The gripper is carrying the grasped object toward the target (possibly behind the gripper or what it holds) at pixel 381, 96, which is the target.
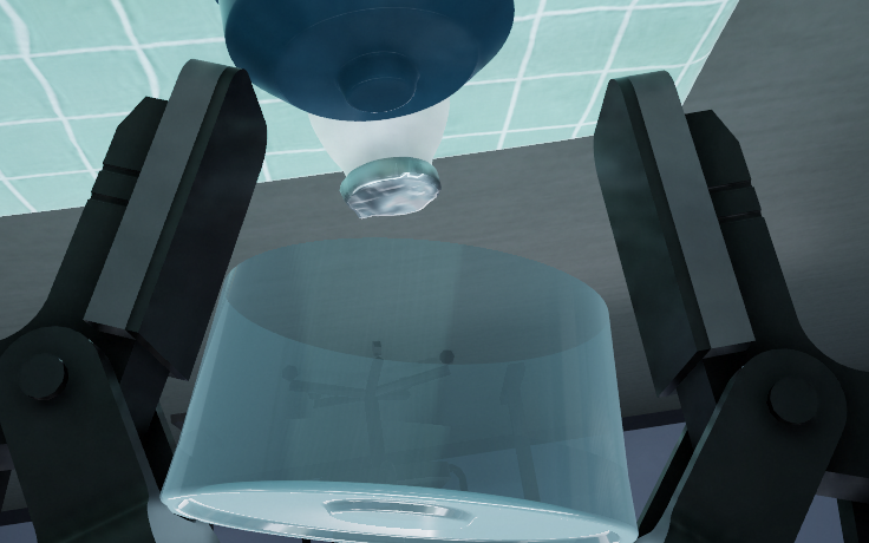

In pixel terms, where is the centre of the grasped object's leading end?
(415, 312)
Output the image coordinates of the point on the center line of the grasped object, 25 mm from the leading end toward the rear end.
(399, 515)
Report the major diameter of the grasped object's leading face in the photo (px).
388 px
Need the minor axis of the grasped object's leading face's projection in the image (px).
125 px
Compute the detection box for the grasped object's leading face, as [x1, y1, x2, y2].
[223, 236, 610, 364]
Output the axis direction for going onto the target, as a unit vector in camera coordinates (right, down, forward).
[-0.15, -0.93, 0.34]
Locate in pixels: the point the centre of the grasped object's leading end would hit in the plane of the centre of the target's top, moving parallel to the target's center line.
(379, 71)
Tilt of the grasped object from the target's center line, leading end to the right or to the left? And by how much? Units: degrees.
Right, 12.3°
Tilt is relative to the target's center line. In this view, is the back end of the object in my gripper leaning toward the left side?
Yes
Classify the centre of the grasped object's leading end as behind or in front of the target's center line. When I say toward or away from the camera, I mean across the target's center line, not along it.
In front
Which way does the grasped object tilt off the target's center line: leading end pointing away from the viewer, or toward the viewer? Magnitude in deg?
Away, 1.3°
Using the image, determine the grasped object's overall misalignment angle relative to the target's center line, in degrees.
12.4°
